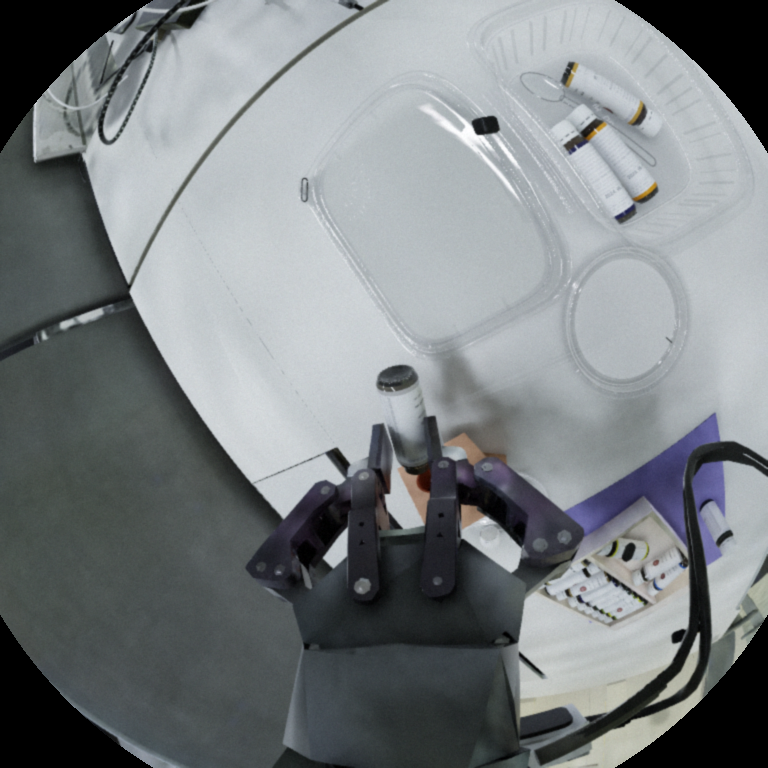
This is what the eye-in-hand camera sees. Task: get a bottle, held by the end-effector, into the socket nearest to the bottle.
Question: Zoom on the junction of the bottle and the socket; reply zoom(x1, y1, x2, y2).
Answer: zoom(270, 340, 520, 590)
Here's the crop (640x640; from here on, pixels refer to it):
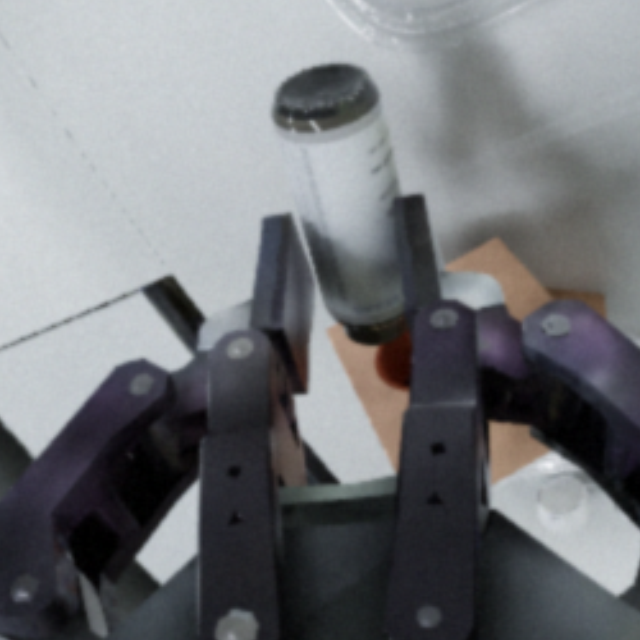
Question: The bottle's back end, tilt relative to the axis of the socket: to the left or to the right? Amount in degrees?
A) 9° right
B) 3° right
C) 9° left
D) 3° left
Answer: A
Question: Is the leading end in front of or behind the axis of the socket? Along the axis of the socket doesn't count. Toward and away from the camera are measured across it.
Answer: In front
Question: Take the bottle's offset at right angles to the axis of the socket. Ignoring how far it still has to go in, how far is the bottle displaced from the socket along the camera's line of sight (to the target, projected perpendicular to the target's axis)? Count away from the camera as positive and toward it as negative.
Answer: -6.3 mm
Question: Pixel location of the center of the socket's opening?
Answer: (421, 351)
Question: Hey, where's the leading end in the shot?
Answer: (377, 320)
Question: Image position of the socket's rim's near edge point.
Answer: (435, 381)
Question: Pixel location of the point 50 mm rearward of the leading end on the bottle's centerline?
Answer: (340, 163)
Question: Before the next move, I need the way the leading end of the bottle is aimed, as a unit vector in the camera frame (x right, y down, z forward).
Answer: [0.23, 0.85, 0.48]
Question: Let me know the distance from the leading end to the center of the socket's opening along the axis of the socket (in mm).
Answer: 25.2 mm
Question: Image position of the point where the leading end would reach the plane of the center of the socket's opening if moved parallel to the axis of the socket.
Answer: (405, 377)
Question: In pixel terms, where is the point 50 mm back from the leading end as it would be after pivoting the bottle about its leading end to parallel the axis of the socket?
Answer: (305, 174)
